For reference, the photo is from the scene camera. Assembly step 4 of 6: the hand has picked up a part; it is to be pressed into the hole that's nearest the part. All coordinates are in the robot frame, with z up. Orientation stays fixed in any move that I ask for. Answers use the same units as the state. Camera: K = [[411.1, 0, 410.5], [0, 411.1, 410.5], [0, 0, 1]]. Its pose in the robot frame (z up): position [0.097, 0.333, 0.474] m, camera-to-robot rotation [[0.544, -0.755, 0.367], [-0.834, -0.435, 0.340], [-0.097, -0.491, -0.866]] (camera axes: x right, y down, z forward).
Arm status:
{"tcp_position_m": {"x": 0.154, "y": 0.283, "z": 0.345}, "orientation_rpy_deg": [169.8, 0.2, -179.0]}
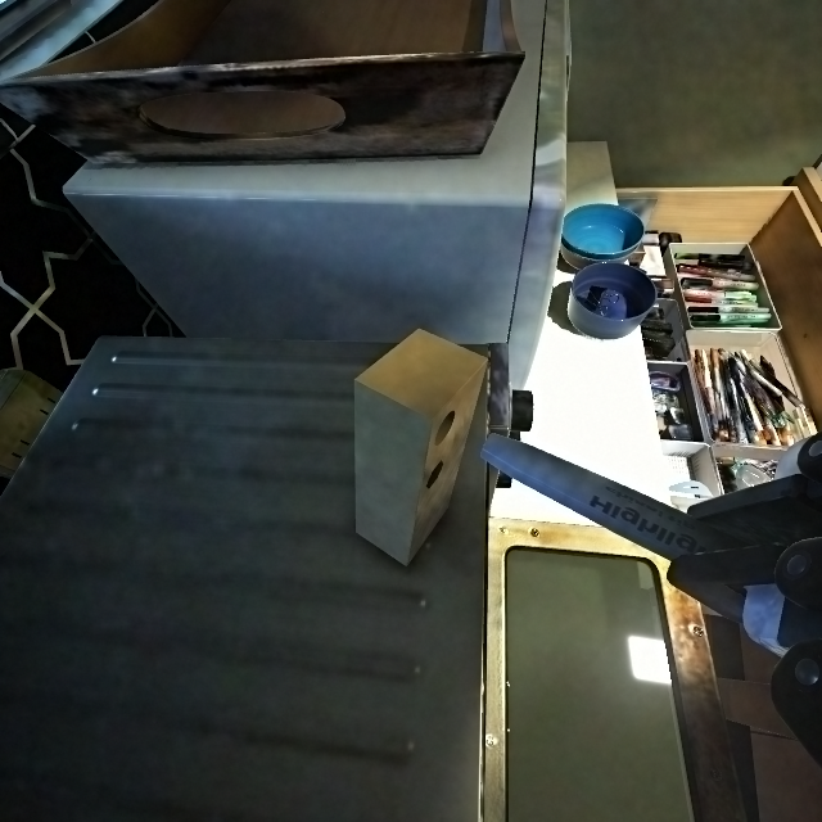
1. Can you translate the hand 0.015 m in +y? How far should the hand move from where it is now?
{"x": 0.000, "y": 0.015, "z": 0.000}
